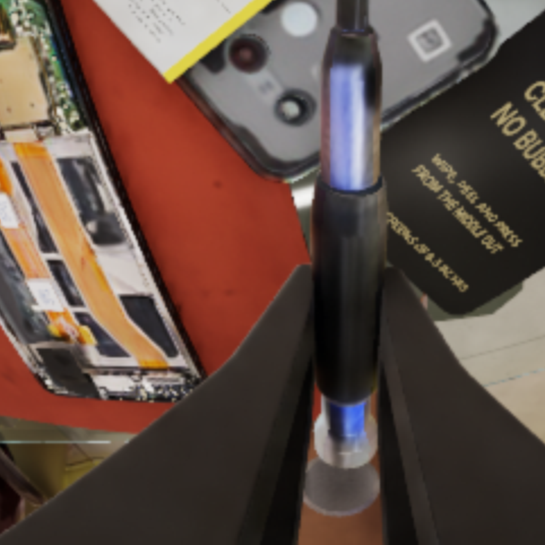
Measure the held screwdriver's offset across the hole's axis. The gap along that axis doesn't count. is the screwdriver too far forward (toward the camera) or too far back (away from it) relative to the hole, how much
too far forward, 6.0 mm
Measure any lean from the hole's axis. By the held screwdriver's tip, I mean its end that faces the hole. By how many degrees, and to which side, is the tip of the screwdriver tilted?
3° to the left
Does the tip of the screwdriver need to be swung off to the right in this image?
Yes.
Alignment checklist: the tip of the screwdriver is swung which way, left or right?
left
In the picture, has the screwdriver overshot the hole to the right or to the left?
It has overshot to the right.
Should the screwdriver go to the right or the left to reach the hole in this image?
The left
